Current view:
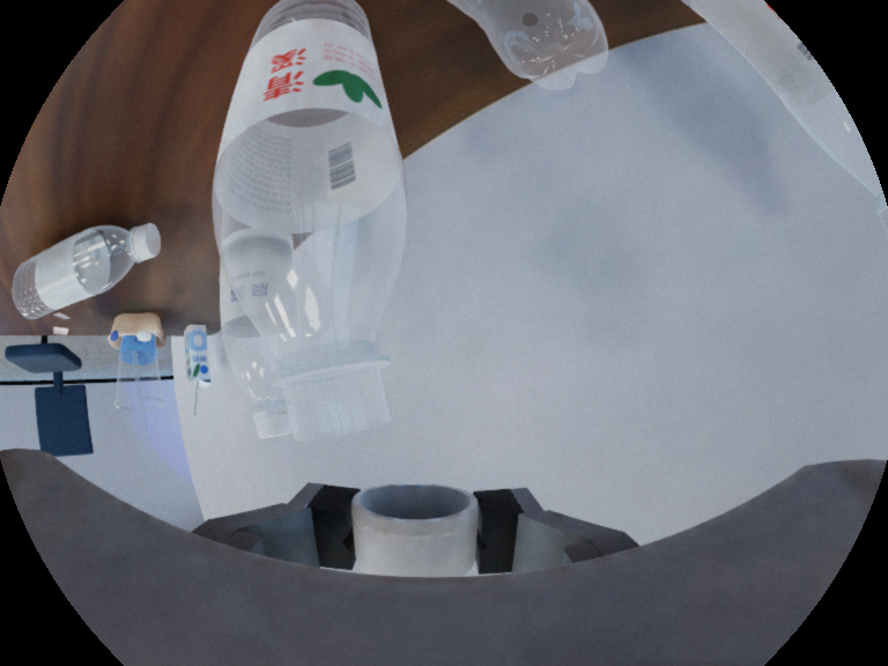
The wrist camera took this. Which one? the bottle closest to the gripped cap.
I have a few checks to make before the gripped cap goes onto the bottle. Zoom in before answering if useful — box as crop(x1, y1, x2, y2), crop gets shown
crop(110, 150, 550, 590)
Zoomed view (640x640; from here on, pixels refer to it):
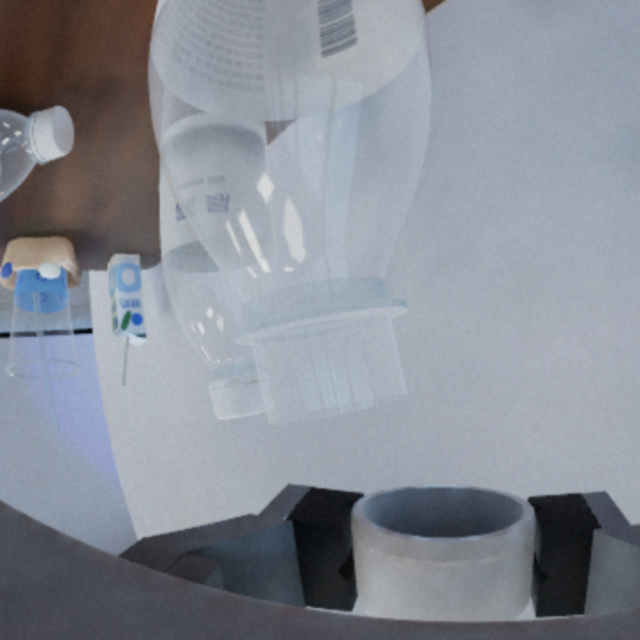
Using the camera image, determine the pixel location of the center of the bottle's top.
[321, 330]
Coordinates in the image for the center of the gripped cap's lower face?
[443, 508]
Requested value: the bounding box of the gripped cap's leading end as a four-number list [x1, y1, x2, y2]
[351, 484, 534, 542]
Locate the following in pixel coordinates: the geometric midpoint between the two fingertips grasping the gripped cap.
[446, 525]
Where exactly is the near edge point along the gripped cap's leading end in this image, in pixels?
[462, 542]
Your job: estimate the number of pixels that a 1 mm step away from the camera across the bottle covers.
0.7
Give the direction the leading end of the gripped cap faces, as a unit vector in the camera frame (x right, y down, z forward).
[0.01, -0.98, 0.20]
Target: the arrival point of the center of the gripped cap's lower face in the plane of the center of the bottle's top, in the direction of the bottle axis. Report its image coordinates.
[394, 311]
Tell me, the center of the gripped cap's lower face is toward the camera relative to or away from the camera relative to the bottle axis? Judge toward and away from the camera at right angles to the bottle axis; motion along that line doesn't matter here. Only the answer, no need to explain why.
Toward
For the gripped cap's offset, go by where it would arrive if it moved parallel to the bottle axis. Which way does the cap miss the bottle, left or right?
right
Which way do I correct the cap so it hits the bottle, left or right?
left
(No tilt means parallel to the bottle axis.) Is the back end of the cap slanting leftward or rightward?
It slants leftward.
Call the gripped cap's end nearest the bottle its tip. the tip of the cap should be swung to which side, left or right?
left
